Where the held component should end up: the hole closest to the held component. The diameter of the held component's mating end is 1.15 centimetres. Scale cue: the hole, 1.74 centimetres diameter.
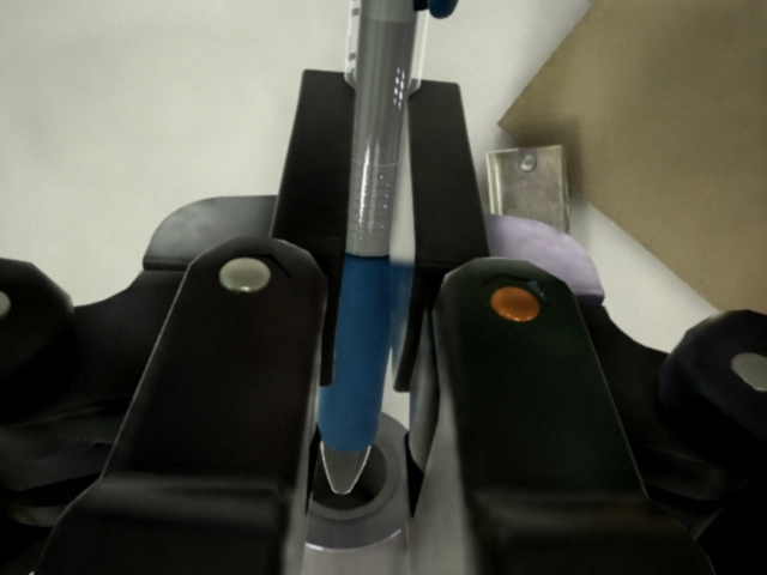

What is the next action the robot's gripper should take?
Swing the held component's back end 4.0 degrees to the left and 8.2 degrees nearer to the camera, pivoting on its leading end. Move the held component 0.0040 m further from the camera. Then guide it straight in.
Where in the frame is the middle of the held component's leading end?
x=341, y=486
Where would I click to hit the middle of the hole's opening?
x=343, y=469
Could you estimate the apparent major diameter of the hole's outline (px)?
88
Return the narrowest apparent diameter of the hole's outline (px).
76
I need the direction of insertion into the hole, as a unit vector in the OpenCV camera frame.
[-0.04, 0.75, 0.66]
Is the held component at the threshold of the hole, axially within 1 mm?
yes
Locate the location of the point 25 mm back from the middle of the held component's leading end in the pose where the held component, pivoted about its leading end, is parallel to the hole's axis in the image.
x=341, y=404
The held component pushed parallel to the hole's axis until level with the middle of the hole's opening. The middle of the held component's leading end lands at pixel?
x=341, y=487
